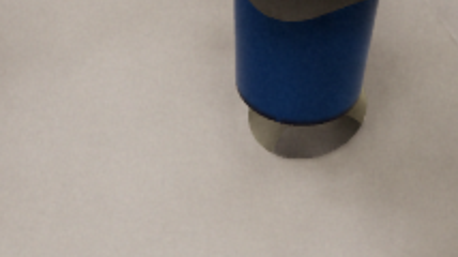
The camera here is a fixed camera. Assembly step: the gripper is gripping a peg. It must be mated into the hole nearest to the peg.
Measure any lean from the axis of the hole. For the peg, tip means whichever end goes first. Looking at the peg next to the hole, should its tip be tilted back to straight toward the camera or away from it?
Its tip should be tilted back away from the camera.
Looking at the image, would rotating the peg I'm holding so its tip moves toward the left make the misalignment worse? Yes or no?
Yes
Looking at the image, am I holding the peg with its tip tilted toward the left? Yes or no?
Yes
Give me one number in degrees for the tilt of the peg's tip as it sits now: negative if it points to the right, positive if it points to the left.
+17°
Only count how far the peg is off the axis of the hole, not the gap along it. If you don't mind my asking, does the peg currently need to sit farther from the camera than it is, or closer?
farther
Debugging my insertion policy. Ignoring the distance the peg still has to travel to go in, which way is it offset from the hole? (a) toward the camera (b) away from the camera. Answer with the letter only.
a
